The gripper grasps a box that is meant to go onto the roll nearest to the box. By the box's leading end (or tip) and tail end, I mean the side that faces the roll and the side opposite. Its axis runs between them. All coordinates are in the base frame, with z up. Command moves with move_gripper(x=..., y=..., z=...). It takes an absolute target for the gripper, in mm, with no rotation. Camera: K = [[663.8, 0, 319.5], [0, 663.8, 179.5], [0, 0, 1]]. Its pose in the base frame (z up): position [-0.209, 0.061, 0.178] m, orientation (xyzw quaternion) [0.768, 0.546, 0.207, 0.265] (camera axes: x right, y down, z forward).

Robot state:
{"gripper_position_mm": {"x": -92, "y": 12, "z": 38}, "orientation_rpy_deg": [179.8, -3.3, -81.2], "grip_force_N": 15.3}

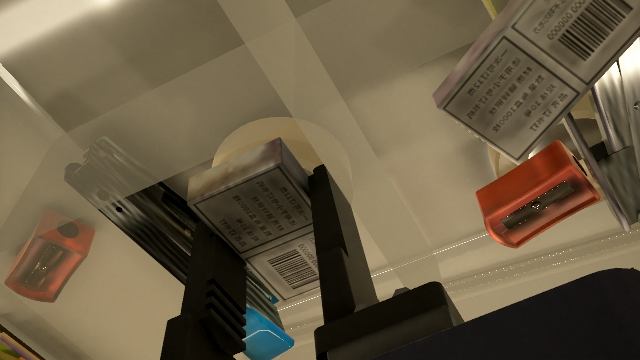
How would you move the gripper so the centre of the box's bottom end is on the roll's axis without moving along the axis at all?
move_gripper(x=-82, y=8, z=38)
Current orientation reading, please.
[179.8, -3.3, -81.2]
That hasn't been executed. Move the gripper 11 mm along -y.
move_gripper(x=-92, y=1, z=38)
